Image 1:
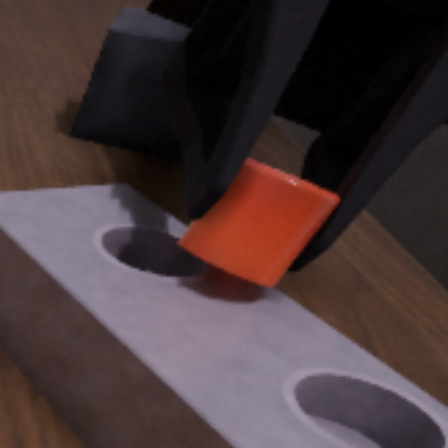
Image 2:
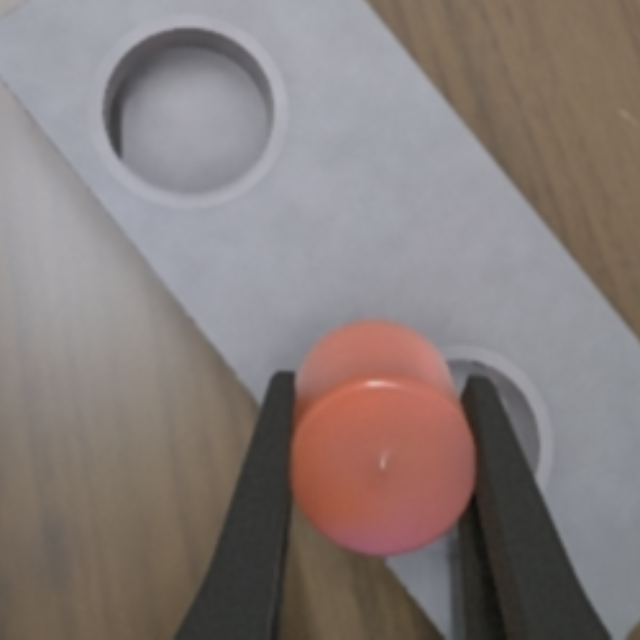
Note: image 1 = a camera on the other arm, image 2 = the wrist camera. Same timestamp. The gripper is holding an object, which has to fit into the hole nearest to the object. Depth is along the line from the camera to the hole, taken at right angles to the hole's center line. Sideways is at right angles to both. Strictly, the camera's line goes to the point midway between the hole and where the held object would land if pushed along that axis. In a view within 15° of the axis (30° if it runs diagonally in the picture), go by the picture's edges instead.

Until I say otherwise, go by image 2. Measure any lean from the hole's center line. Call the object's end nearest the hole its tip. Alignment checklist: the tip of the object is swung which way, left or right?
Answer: right
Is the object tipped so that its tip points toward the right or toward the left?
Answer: Its tip points toward the right.
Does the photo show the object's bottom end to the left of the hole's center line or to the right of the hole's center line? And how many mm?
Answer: Left, 17.0 mm
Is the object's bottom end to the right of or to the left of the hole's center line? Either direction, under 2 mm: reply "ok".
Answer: Left
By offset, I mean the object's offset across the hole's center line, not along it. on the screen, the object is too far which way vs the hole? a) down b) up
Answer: b
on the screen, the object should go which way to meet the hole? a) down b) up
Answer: a
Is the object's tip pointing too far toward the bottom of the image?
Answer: No
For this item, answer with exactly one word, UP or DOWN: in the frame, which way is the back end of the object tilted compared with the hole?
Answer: DOWN
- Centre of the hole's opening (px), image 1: (153, 251)
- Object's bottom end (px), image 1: (224, 263)
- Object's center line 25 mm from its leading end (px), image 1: (289, 177)
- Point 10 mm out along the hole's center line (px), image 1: (168, 220)
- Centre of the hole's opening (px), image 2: (459, 446)
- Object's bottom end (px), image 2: (373, 397)
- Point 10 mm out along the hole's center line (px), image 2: (480, 459)
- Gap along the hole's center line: 5.4 mm
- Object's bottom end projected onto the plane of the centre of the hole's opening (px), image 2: (366, 392)
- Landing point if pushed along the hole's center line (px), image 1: (214, 280)
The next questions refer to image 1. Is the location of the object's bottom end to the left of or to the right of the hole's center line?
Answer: Right
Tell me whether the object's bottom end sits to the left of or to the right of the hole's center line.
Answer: Right
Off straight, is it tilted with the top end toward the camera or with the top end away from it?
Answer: Top away
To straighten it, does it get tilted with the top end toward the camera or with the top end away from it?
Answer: Top toward
